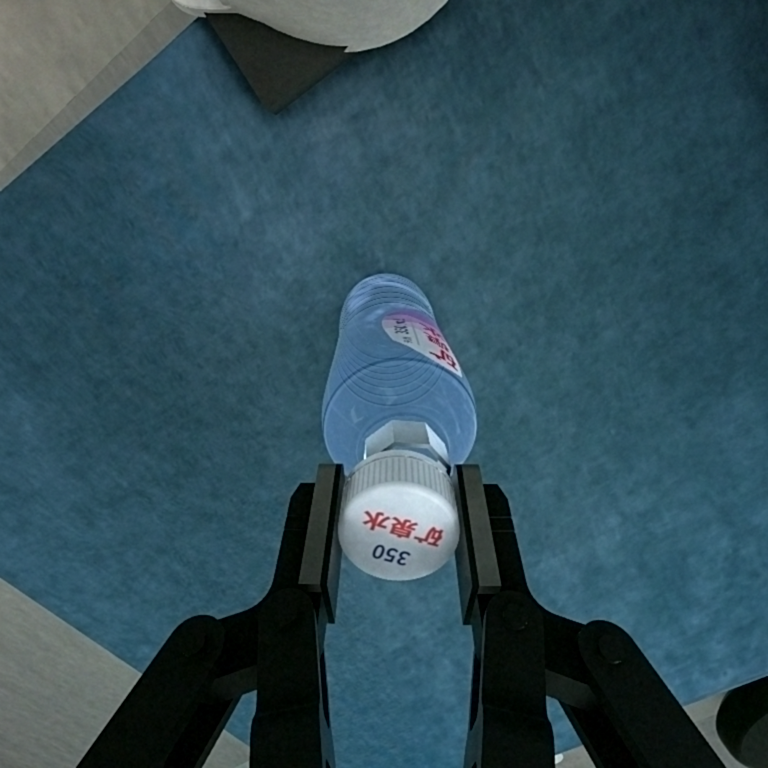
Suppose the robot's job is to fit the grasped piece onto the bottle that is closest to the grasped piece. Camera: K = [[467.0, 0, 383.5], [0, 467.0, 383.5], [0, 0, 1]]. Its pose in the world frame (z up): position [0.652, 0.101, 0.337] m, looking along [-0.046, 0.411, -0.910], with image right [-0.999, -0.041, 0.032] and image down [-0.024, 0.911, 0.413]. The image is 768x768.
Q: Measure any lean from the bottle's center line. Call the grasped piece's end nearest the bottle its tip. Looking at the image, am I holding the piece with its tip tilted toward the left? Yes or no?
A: No
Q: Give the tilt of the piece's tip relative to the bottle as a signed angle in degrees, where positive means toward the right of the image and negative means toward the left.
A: +3°
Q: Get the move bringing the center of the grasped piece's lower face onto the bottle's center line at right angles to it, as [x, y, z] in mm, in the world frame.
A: [-2.6, -3.6, 0.0]
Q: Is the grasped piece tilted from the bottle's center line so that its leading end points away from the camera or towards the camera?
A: Away
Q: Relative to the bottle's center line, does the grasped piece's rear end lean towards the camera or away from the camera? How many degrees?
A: Towards, 2 deg
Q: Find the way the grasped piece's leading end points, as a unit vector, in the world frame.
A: [-0.06, 0.02, -1.00]
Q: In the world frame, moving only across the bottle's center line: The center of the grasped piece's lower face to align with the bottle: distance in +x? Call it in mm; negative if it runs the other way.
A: -2.6
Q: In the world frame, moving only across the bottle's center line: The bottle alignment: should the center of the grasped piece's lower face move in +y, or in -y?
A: -y
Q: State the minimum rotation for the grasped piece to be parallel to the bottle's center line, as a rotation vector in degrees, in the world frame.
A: [-1, -3, 0]
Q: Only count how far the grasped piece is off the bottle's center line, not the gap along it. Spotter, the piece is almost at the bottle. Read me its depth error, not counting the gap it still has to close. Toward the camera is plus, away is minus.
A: -3.1 mm
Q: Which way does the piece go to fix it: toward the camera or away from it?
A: Toward the camera, 3.1 mm.
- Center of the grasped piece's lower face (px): [398, 497]
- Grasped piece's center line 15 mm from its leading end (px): [398, 531]
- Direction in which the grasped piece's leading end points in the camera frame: [0.02, -0.39, 0.92]
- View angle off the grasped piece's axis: 37 deg
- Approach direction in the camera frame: [-0.03, -0.41, 0.91]
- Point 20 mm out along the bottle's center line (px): [412, 525]
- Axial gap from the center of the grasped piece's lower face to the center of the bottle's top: 3.8 mm
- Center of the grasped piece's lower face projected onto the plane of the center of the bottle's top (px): [397, 489]
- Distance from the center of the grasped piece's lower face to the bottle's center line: 4.4 mm
